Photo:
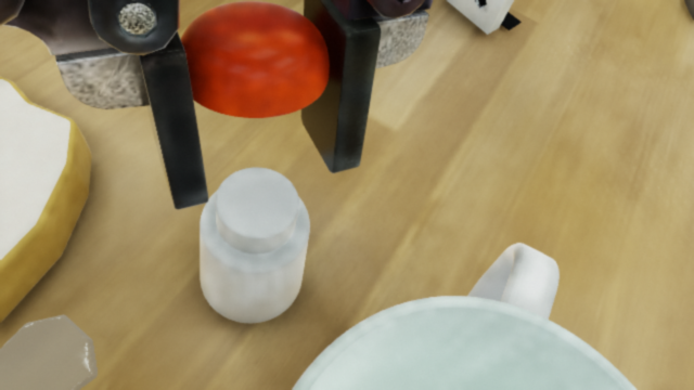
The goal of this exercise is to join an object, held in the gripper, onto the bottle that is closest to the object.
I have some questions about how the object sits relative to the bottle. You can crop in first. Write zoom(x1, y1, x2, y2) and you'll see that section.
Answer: zoom(90, 0, 450, 360)
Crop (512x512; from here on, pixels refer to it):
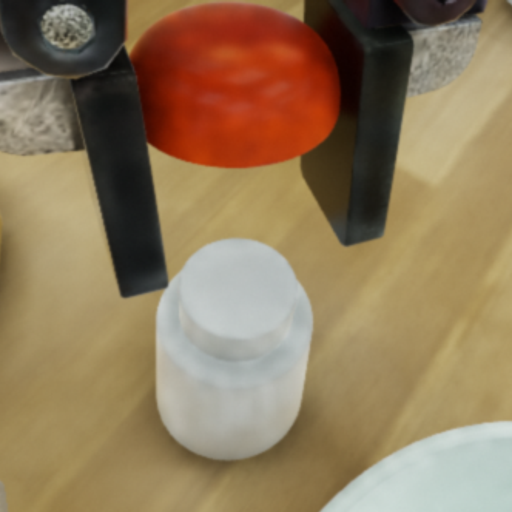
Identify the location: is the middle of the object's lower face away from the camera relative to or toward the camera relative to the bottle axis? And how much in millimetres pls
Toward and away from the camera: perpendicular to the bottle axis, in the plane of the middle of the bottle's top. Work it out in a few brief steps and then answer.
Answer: Lower end at [235, 106], bottle at [239, 284]
Gap along the axis ≈ 39.5 mm
Pushed straight on, it lands at [228, 257]
Its miss has a component of 26.9 px away from the camera
Scale that way ≈ 4.51 px/mm
Offset = 26.9 / 4.51 = 6.0 mm
Answer: Away, 6.0 mm
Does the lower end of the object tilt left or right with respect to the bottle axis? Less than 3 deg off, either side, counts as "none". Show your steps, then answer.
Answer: Lower end at [235, 106]
10 mm back along its center line: [232, 42]
If it were straight, that would be at [238, 51]
The difference has a component of 6.4 px left
At about 7.69 px/mm, that's 6.4 / 7.69 = 0.8 mm
Its top leans asin(0.8 / 10) = 5° that way, so its lower end points right
Answer: Right
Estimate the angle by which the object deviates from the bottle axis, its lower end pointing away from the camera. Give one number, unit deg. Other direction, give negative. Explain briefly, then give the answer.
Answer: Lower end at [235, 106]
10 mm back along its center line: [232, 42]
If it were straight, that would be at [238, 51]
The difference has a component of 10.3 px away from the camera
At about 5.12 px/mm, that's 10.3 / 5.12 = 2.0 mm
Its top leans asin(2.0 / 10) = 12° that way, so its lower end points toward the camera
Answer: -12
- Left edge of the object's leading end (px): [128, 102]
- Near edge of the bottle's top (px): [235, 338]
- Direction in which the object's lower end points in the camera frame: [-0.09, 0.69, 0.72]
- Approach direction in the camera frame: [-0.19, 0.53, 0.83]
